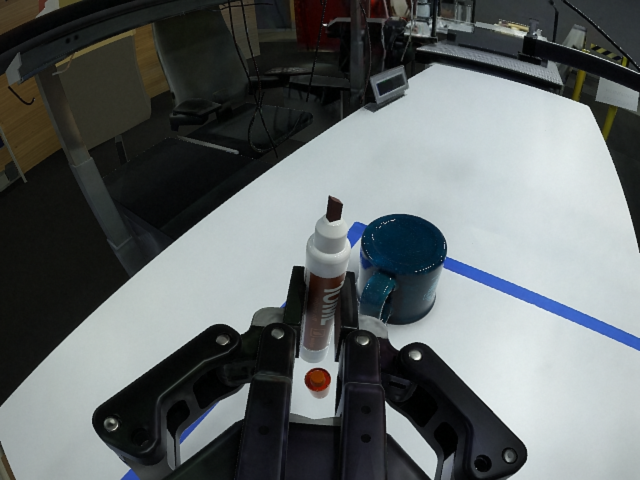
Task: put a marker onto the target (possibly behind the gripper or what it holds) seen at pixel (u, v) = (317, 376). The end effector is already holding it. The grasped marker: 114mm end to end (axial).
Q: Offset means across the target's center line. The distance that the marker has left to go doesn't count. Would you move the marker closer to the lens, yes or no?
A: Yes

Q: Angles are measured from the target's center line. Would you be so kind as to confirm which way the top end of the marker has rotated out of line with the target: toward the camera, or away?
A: Toward

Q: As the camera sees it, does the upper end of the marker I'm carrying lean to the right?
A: Yes
